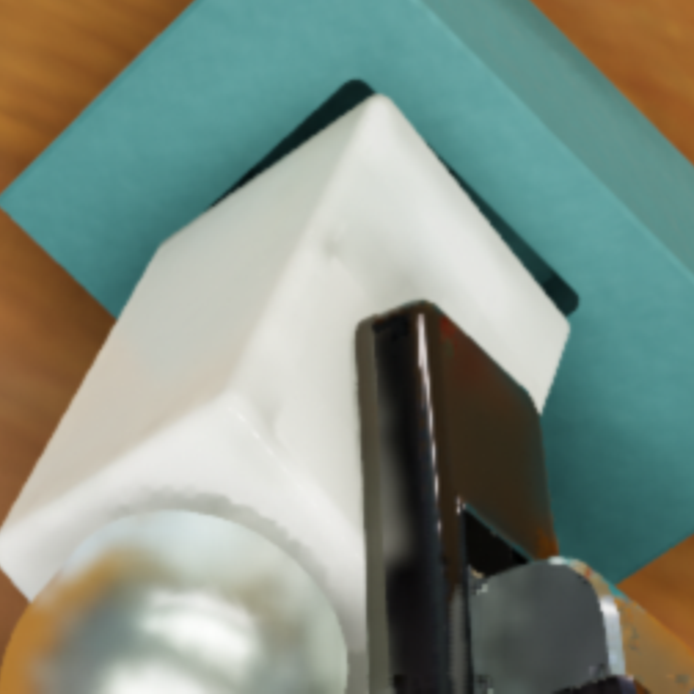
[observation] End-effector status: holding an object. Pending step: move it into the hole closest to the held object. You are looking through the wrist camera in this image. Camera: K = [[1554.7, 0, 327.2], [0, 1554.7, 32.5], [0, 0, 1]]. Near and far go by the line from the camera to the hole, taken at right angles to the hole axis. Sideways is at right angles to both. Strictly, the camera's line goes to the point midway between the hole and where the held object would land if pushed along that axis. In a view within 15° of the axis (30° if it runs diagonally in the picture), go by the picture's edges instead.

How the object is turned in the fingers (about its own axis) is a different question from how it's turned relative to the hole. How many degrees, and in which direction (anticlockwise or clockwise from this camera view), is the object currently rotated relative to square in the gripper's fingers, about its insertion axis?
8°, anticlockwise
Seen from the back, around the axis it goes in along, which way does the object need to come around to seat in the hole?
Counterclockwise
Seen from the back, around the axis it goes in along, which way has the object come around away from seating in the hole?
Clockwise
